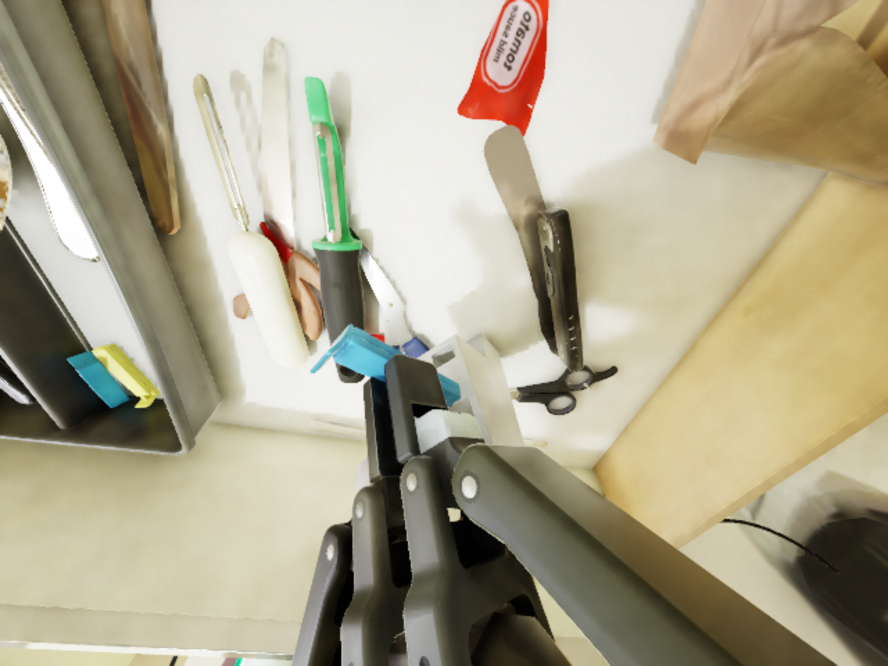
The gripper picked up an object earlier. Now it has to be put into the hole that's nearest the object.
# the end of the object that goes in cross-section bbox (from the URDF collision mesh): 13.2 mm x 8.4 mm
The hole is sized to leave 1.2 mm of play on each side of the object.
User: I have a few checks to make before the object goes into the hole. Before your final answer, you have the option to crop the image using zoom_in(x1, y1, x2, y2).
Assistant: zoom_in(360, 320, 570, 530)
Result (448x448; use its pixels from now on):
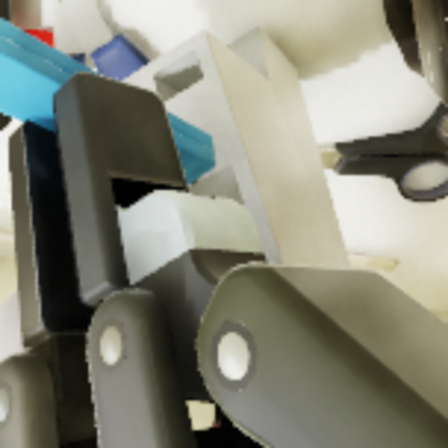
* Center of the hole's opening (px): (211, 197)
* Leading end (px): (194, 165)
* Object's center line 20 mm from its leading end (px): (123, 129)
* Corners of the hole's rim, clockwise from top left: (180, 191), (231, 163), (244, 205), (190, 232)
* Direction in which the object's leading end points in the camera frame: [0.73, 0.48, 0.49]
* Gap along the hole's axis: 17.4 mm
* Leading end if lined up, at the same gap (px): (170, 180)
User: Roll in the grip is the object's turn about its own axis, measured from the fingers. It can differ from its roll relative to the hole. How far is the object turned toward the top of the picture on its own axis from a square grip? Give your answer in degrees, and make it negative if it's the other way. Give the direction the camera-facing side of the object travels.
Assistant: 0.0
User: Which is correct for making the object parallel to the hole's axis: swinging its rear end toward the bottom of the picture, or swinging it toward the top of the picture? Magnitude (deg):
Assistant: 0.8° down
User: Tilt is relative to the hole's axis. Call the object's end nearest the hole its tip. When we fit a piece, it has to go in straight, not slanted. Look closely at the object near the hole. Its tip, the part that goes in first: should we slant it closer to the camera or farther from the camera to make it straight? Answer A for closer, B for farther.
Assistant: B
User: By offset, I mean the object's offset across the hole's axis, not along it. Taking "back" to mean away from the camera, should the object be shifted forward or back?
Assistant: back
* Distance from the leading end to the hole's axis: 6.9 mm
